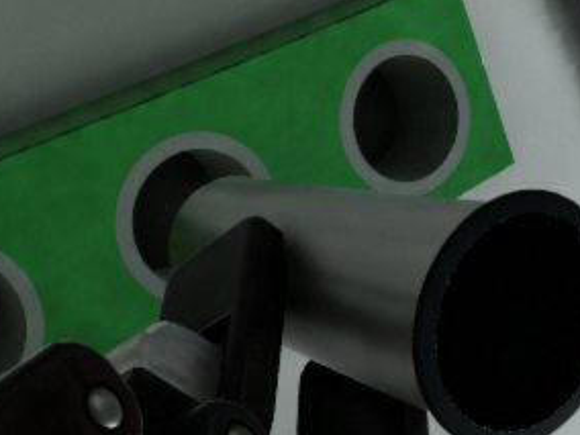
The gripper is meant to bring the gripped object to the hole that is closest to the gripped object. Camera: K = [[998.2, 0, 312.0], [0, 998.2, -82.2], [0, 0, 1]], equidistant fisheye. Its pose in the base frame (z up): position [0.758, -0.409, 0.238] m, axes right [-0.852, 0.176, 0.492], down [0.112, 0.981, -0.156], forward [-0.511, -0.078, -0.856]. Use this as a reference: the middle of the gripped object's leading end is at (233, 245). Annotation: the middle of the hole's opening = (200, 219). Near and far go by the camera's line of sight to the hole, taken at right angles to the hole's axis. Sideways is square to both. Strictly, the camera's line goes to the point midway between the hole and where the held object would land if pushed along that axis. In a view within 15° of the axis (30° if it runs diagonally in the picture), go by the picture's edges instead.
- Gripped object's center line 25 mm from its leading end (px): (297, 263)
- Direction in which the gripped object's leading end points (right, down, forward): [-0.50, 0.16, 0.85]
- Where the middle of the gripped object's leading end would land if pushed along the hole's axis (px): (171, 225)
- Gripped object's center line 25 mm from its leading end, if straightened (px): (296, 264)
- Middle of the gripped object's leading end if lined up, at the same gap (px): (264, 238)

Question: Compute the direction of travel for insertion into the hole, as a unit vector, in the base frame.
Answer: [0.00, 0.00, -1.00]

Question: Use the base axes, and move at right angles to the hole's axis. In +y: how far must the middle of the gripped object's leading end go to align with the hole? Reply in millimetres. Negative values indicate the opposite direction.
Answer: 0

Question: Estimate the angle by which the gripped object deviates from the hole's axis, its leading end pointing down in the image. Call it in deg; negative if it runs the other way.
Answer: 0

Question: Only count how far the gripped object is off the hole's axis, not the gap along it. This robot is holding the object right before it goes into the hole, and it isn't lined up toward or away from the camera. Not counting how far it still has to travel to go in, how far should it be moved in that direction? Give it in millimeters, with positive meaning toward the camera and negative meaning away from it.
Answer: -6 mm

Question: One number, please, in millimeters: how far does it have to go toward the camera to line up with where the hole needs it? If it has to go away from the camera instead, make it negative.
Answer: -6 mm

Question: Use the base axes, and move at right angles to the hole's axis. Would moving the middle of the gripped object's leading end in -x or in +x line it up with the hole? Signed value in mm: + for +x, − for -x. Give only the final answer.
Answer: -7

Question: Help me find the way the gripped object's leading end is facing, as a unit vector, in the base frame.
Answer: [0.01, 0.00, -1.00]
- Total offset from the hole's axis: 7 mm
